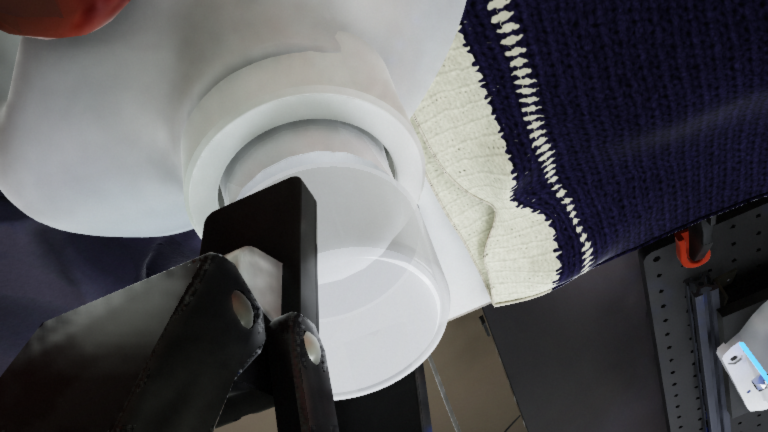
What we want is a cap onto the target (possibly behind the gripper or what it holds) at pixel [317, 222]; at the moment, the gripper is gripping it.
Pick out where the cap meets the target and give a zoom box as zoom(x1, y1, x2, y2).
zoom(160, 60, 520, 420)
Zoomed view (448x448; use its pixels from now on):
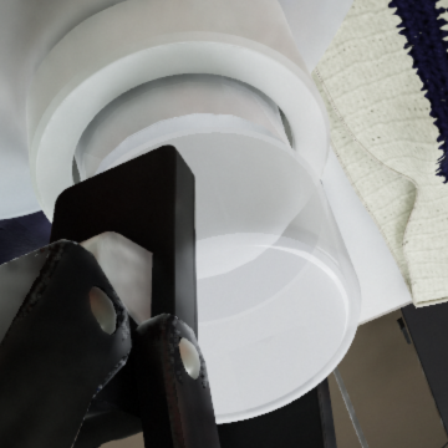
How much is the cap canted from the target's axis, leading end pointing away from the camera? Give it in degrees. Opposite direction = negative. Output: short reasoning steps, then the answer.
If it were straight, the cap would be seen about 43° from end-on
It's seen about 40° from end-on
Its rear end leans 43 - 40 = 3° closer to the camera, so its leading end points farther from the camera
=> 3
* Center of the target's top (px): [195, 202]
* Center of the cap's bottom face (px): [202, 233]
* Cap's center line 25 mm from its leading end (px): [228, 331]
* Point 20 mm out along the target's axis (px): [214, 278]
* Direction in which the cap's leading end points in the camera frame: [-0.22, -0.59, 0.77]
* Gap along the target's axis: 8.3 mm
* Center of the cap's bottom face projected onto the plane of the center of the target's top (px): [195, 203]
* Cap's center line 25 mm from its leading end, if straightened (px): [229, 337]
